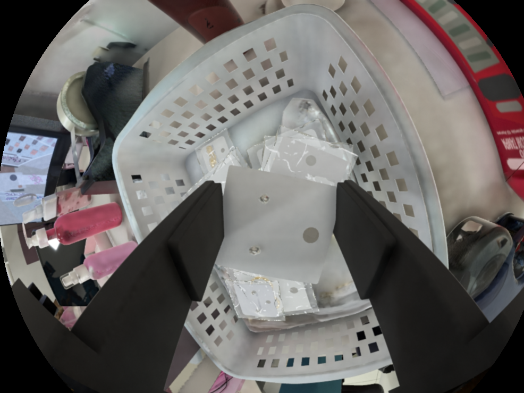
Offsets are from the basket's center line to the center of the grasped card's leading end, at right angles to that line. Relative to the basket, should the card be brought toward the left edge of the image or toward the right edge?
It should be brought toward the left edge.

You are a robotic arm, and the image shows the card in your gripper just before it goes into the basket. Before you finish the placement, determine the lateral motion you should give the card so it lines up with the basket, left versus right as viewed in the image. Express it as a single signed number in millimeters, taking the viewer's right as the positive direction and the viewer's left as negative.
-13.5 mm

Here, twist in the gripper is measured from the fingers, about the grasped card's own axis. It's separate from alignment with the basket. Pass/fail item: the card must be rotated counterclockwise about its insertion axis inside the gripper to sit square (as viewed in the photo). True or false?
True

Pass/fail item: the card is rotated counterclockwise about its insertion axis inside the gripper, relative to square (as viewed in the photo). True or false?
False

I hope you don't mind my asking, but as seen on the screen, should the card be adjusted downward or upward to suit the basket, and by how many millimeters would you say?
Downward, 19.2 mm

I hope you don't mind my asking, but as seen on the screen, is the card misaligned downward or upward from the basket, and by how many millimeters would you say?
Upward, 19.2 mm

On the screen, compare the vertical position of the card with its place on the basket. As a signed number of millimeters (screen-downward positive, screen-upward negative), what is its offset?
-19.2 mm

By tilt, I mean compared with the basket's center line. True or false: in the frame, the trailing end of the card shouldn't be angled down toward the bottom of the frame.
False

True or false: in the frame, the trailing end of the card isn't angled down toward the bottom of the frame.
True

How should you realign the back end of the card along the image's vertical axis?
Tilt it down

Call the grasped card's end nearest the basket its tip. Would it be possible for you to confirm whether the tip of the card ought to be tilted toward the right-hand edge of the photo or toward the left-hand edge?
It ought to be tilted toward the right-hand edge.

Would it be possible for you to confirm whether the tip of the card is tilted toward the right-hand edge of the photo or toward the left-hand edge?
It is tilted toward the left-hand edge.

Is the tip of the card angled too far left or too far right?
Too far left
